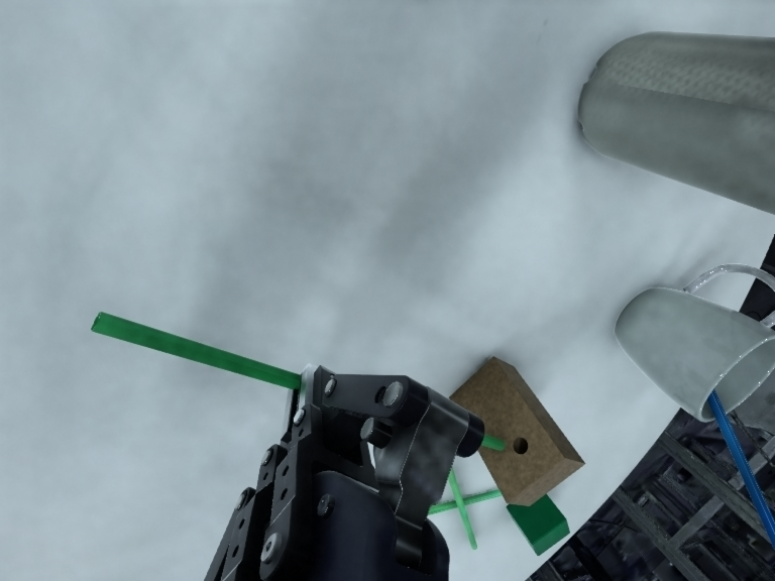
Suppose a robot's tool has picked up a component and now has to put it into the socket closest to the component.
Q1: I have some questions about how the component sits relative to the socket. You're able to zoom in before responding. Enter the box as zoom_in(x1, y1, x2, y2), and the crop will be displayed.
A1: zoom_in(460, 390, 570, 500)
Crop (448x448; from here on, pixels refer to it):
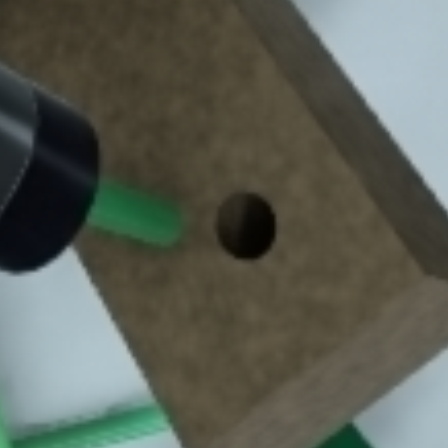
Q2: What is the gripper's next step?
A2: Move the component 3.2 mm toward the top of the picture and 9.3 mm nearer to the camera. Then guide it straight in.
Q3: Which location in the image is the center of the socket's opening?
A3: [245, 225]
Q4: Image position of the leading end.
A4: [163, 222]
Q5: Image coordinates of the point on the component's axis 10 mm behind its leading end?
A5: [131, 212]
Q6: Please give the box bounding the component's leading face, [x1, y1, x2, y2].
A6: [145, 200, 182, 245]
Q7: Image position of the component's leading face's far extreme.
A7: [145, 217]
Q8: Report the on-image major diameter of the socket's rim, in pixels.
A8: 71 px
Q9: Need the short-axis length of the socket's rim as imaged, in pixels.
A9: 61 px
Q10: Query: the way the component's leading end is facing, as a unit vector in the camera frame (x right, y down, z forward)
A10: [0.70, 0.38, 0.60]
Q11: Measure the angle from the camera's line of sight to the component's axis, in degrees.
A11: 32°
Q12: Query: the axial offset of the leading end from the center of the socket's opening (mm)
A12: 9.9 mm
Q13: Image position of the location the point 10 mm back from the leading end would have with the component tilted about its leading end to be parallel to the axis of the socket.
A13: [131, 214]
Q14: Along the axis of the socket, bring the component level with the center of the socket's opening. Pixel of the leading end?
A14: [194, 231]
